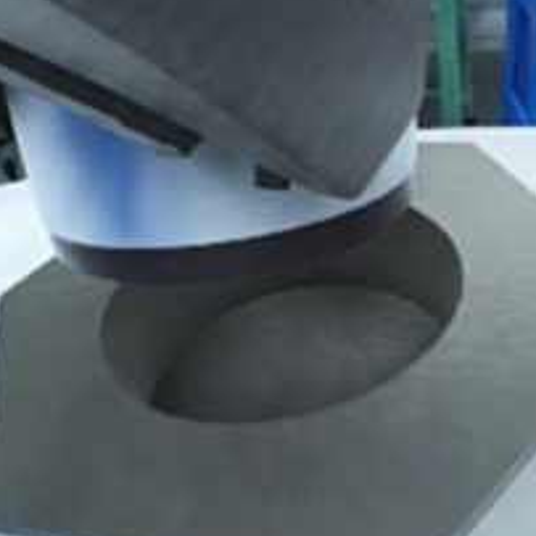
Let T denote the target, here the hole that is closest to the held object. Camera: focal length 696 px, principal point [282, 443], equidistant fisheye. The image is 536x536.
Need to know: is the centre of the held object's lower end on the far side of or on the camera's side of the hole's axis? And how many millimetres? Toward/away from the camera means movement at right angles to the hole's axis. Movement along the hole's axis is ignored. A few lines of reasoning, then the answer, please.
Bottom at [229, 195], hole at [275, 283]
Gap along the axis ≈ 10.8 mm
Pushed straight in, it lands at [254, 283]
Its miss has a component of 5.9 px away from the camera
Scale that way ≈ 5.44 px/mm
Offset = 5.9 / 5.44 = 1.1 mm
Answer: 1.1 mm to the far side

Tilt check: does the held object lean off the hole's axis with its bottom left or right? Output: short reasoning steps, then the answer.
Bottom at [229, 195]
10 mm back along its center line: [213, 96]
If it were straight, that would be at [201, 101]
The difference has a component of 12.9 px right
At about 11.26 px/mm, that's 12.9 / 11.26 = 1.1 mm
Its back end leans asin(1.1 / 10) = 6° that way, so its bottom points left
Answer: left

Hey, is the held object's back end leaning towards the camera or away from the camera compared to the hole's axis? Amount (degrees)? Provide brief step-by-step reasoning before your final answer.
If it were straight, the held object would be seen about 63° from end-on
It's seen about 69° from end-on
Its back end leans 69 - 63 = 6° away from the camera, so its bottom points towards the camera
Answer: 6° away
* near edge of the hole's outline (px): [313, 412]
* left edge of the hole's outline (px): [99, 335]
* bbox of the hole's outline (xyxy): [100, 190, 464, 423]
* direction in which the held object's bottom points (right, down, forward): [0.11, 0.74, 0.67]
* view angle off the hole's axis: 55°
